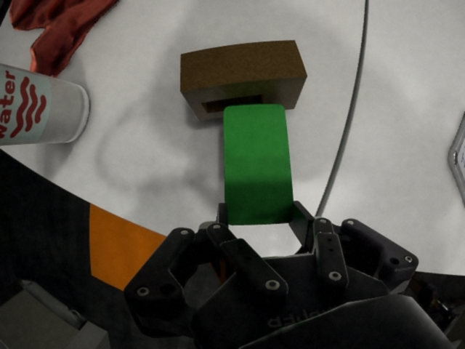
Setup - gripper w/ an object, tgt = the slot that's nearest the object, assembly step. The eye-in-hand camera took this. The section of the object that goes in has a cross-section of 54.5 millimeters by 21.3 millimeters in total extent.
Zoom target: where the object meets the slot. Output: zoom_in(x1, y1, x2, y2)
zoom_in(150, 50, 370, 270)
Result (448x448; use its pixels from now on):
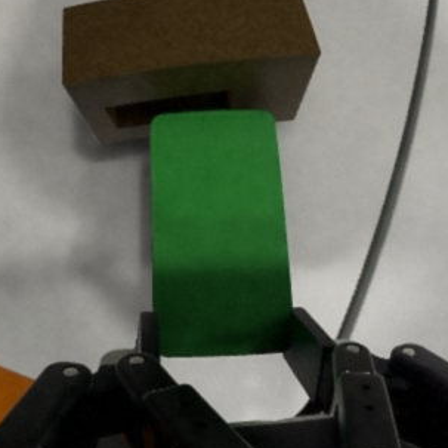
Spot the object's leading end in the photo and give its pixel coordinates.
[212, 121]
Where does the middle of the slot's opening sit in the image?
[170, 109]
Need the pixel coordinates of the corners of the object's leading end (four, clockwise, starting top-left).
[155, 113], [268, 108], [262, 129], [161, 134]
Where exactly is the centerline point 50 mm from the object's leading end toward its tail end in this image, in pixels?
[218, 227]
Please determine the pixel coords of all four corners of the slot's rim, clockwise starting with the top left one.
[104, 107], [233, 90], [231, 114], [115, 129]
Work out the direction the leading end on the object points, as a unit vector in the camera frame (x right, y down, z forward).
[-0.03, -0.98, 0.18]
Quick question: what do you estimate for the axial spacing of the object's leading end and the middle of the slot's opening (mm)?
5 mm
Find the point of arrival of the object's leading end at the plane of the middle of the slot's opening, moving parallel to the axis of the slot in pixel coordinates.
[210, 112]
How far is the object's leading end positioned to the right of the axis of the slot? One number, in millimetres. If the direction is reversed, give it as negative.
+18
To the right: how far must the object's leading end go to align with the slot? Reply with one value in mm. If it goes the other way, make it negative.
-18
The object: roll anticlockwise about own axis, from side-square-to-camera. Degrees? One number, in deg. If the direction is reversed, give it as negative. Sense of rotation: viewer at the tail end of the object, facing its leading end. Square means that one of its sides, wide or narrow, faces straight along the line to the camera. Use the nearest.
-2
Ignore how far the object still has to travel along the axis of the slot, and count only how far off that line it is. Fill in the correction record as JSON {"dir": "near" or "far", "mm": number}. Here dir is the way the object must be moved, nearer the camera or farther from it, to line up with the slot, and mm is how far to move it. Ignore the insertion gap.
{"dir": "near", "mm": 7}
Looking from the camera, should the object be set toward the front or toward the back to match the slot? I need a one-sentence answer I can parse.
It should be set toward the front.
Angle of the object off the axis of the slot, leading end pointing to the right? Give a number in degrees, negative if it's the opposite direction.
+4
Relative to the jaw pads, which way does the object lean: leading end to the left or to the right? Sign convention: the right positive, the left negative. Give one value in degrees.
0
